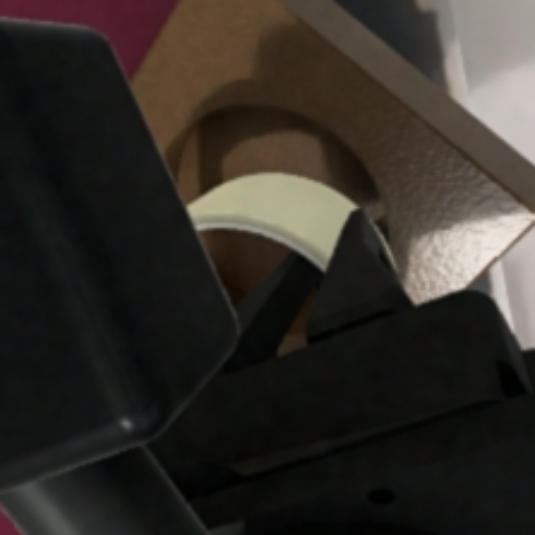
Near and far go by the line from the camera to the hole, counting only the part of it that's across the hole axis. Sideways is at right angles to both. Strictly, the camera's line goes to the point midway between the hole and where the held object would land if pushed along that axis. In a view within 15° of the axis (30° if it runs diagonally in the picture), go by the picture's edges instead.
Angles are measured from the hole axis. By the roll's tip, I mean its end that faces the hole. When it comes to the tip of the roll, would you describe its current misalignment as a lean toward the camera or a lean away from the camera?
Away
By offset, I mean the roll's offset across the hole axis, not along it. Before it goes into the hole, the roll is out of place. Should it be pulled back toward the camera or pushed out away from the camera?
Pulled back
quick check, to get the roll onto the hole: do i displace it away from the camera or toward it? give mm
toward the camera, 11.7 mm
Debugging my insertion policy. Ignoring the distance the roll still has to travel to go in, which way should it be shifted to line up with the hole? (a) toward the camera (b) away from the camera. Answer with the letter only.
a
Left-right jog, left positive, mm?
18.1 mm
